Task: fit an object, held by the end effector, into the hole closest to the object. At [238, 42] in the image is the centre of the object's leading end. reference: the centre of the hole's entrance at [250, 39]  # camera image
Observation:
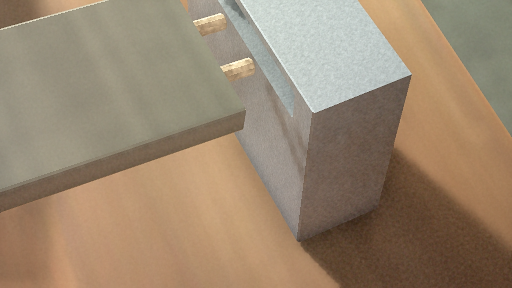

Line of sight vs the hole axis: 72.7°
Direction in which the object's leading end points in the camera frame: [0.89, -0.31, 0.34]
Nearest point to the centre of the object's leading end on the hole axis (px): [235, 44]
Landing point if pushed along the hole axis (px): [253, 37]
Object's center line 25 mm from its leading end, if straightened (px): [171, 67]
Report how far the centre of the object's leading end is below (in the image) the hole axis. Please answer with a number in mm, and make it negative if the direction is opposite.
0
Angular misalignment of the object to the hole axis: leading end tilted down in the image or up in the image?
Down
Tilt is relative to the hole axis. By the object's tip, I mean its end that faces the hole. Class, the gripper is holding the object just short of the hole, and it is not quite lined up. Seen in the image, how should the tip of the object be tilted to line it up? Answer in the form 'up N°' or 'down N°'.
up 2.9°
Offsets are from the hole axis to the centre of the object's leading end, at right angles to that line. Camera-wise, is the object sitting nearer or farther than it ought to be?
nearer
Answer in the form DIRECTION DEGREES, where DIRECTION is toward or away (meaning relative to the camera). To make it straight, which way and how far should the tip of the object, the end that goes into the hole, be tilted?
toward 4.5
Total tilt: 5.3°
